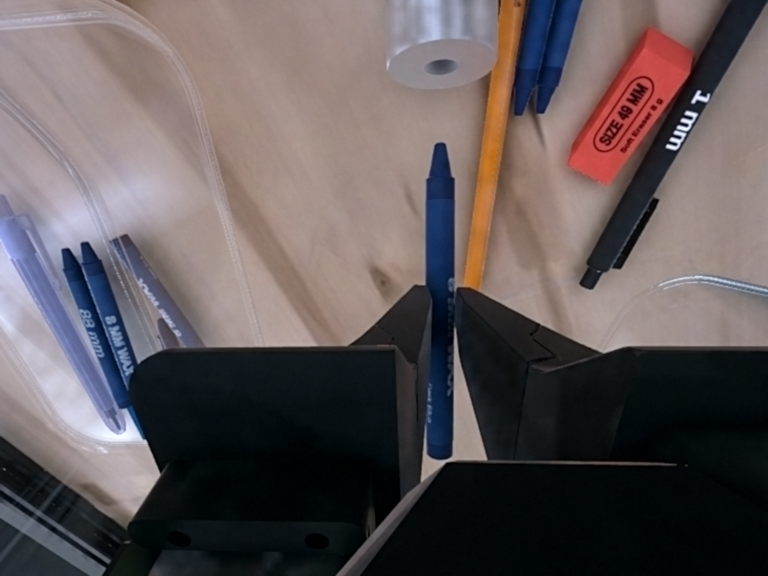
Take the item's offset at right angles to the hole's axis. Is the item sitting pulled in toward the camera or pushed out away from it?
Pulled in toward the camera, 1.6 mm.
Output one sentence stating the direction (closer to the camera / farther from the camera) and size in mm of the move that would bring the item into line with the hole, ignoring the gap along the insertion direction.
Move it 1.6 mm farther from the camera.
